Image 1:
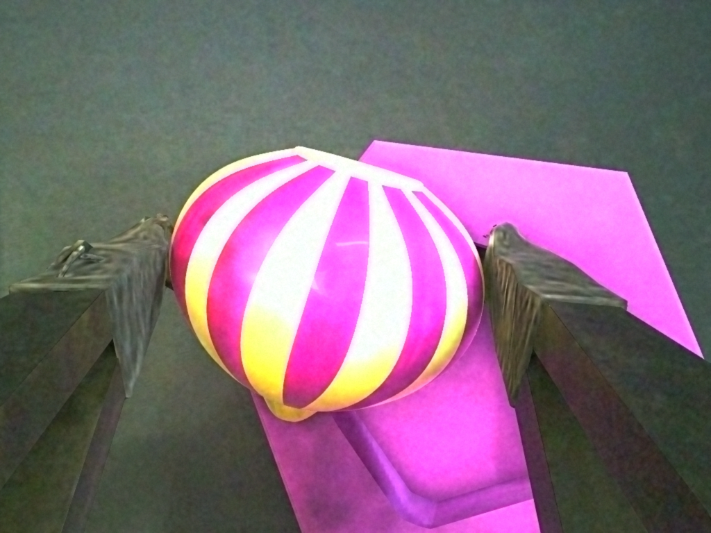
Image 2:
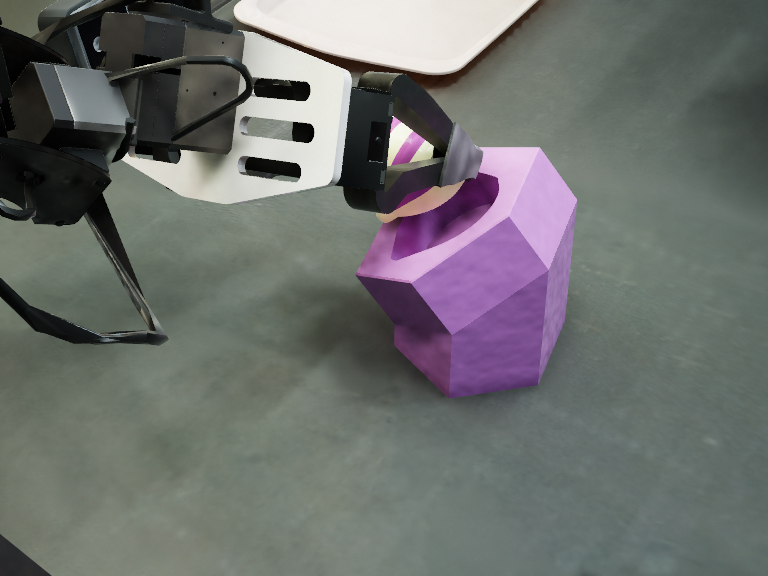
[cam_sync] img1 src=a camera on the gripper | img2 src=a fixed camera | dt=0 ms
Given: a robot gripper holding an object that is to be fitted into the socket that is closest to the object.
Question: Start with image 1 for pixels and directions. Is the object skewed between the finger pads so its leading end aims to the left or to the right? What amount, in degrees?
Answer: right, 1°

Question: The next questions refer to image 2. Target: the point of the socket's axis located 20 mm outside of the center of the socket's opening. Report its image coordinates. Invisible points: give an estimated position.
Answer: [418, 175]

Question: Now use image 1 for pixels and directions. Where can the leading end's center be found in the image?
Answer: [327, 275]

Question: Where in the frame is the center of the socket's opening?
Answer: [463, 370]

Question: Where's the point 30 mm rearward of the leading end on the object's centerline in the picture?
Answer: [326, 333]

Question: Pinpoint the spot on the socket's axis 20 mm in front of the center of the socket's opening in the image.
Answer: [458, 385]

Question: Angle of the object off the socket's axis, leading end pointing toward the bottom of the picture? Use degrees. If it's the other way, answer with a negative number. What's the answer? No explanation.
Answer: -17

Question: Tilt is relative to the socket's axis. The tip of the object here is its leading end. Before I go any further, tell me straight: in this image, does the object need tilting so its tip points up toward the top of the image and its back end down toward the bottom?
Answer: No

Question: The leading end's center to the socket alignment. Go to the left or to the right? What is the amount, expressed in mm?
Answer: right, 24 mm

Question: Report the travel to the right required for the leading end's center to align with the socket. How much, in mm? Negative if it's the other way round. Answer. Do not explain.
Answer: 24

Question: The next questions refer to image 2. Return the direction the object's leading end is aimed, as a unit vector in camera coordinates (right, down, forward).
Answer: [0.58, 0.49, 0.65]

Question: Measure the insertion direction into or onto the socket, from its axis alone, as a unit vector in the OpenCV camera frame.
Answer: [0.58, 0.72, 0.38]

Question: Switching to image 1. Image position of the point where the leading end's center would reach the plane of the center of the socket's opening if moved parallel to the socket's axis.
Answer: [337, 275]

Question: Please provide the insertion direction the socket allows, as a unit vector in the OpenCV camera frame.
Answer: [0.18, 0.01, 0.98]

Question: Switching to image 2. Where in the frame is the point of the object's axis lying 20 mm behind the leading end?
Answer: [396, 146]

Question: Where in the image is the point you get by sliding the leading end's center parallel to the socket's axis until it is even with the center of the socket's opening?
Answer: [434, 187]

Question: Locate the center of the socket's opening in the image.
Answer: [445, 211]

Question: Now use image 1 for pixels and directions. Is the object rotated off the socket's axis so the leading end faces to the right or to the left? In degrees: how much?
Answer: left, 12°

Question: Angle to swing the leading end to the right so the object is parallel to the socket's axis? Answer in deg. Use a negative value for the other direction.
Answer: 12

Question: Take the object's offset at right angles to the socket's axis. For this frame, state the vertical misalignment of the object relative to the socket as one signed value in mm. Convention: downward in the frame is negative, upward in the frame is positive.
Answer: +18 mm

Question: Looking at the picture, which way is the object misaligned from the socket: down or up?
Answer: Up

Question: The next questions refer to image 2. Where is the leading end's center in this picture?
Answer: [422, 171]
